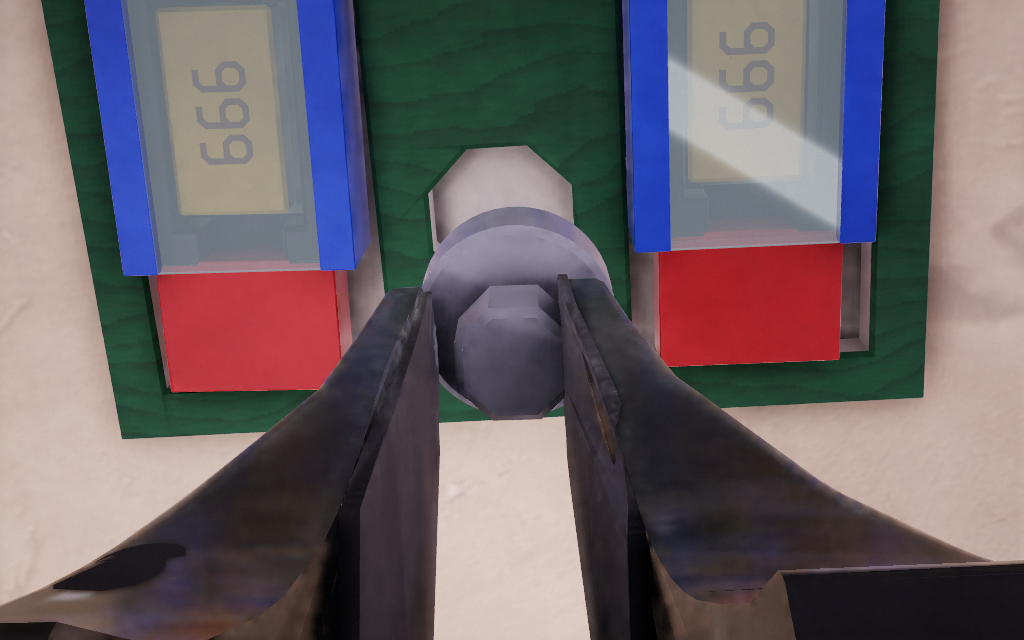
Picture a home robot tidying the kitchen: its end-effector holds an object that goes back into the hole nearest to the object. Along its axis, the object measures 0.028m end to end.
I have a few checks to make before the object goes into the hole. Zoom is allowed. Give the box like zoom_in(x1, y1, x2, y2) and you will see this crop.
zoom_in(230, 0, 770, 540)
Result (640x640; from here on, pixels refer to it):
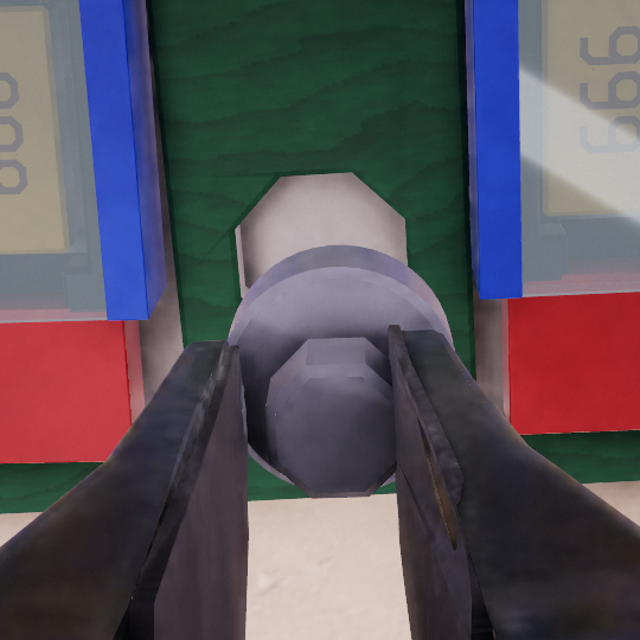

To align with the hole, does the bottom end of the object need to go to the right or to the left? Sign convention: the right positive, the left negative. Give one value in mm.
-5.1

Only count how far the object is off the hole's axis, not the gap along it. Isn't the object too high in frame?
Yes

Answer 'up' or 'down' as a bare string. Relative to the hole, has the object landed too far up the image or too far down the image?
up
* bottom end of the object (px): (340, 352)
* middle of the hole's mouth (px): (321, 259)
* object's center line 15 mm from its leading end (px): (339, 393)
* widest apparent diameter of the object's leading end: 223 px
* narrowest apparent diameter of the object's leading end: 212 px
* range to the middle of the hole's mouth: 24.5 cm
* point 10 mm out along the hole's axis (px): (319, 274)

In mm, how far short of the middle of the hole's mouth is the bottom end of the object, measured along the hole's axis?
Unclear when looking along the axis: probably 57 to 82 mm. A look from the side would settle it.
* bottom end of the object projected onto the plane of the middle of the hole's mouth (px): (351, 213)
